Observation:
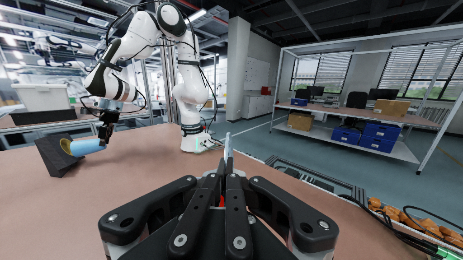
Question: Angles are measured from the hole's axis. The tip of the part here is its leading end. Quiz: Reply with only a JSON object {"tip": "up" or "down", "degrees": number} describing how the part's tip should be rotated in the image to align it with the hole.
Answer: {"tip": "down", "degrees": 13.5}
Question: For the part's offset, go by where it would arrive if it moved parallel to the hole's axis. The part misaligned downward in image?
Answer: Yes
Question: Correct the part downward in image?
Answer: No
